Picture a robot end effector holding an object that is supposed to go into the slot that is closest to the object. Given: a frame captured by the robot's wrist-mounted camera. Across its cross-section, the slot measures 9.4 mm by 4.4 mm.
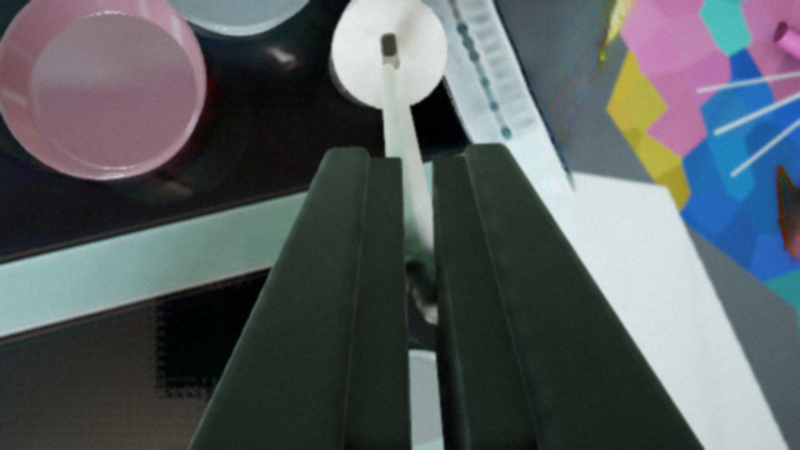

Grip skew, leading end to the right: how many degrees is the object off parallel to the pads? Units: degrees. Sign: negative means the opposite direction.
-2

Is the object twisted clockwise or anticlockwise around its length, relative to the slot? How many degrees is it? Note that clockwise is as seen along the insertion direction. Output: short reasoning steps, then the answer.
Across its leading end, its midline runs from x=387, y=83 to x=399, y=76
Matched to the slot, that would run from x=386, y=80 to x=400, y=79
So it's rolled about 24° anticlockwise
Final answer: 24° anticlockwise

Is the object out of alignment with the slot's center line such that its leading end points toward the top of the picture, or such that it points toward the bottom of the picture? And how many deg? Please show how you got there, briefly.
Leading end at x=393, y=80
50 mm back along its center line: x=401, y=134
If it were straight, that would be at x=401, y=127
The difference has a component of 6.3 px toward the bottom of the picture
At about 6.06 px/mm, that's 6.3 / 6.06 = 1.0 mm
Its tail end leans asin(1.0 / 50) = 1° that way, so its leading end points toward the top of the picture
Final answer: 1° up

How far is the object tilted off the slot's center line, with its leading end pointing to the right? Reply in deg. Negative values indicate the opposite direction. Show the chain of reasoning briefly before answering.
Leading end at x=393, y=80
50 mm back along its center line: x=401, y=134
If it were straight, that would be at x=401, y=127
The difference has a component of 0.0 px to the left
At about 6.16 px/mm, that's 0.0 / 6.16 = 0.0 mm
Its tail end leans asin(0.0 / 50) = 0° that way
Final answer: 0

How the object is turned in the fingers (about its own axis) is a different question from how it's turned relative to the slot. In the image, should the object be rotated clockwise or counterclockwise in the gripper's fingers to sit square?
clockwise

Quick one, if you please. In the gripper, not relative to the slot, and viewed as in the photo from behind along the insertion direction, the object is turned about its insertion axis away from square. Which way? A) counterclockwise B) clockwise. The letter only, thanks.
A

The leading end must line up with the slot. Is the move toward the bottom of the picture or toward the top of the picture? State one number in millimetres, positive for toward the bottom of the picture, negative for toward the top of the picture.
-3.4
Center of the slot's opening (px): x=390, y=52
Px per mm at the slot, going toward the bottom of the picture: 4.0
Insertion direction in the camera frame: [-0.03, -0.33, 0.94]
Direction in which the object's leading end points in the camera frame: [-0.03, -0.35, 0.93]
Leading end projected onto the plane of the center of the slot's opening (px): x=390, y=65
